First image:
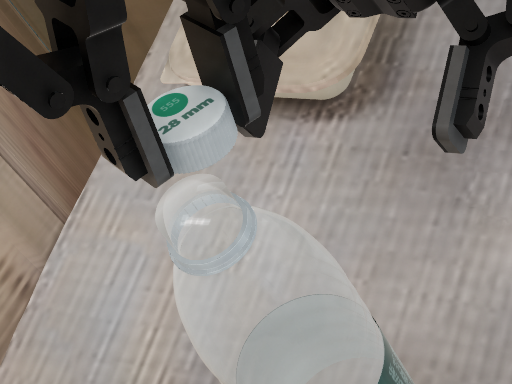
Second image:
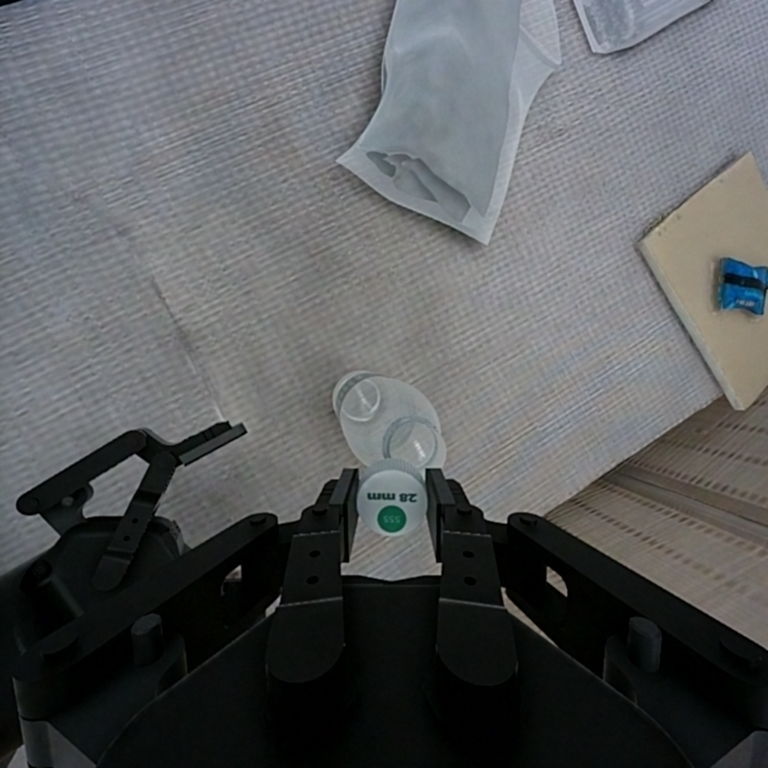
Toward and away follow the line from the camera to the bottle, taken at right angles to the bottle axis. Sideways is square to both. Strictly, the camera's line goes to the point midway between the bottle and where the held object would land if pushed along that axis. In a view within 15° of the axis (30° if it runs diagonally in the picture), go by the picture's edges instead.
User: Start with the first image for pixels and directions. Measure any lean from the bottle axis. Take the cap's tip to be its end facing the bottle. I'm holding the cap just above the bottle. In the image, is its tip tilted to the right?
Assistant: No
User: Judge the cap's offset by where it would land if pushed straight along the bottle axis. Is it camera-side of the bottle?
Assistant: No.
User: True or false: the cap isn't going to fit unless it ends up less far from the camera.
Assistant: True
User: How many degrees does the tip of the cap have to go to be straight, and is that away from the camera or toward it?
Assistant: 6°, away from the camera
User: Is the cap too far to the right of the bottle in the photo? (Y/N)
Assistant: Y
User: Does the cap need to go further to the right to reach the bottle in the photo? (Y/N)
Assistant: N
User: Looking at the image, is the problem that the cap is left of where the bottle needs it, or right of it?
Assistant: It's right of it.
